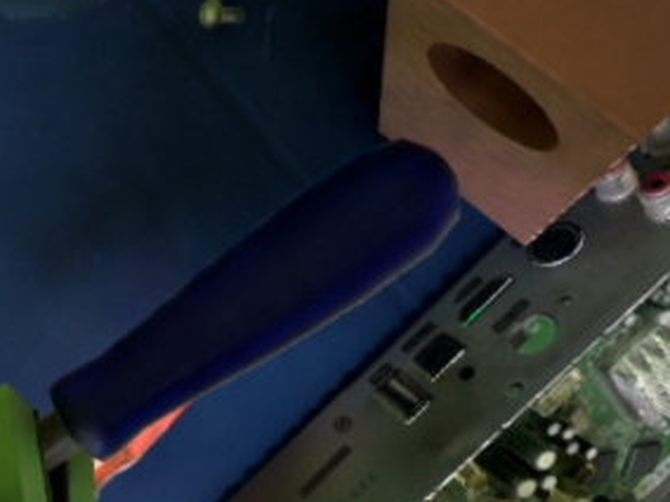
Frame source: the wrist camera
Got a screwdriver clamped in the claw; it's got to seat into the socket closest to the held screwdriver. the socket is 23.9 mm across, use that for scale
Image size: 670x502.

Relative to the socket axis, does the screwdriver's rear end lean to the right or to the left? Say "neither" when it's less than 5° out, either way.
left

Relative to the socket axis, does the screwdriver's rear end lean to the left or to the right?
left
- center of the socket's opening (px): (490, 98)
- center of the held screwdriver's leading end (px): (443, 168)
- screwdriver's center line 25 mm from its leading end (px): (304, 264)
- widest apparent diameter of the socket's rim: 163 px
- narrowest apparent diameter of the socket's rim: 52 px
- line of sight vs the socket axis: 73°
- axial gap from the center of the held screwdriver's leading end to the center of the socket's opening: 12.0 mm
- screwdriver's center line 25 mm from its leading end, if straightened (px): (329, 292)
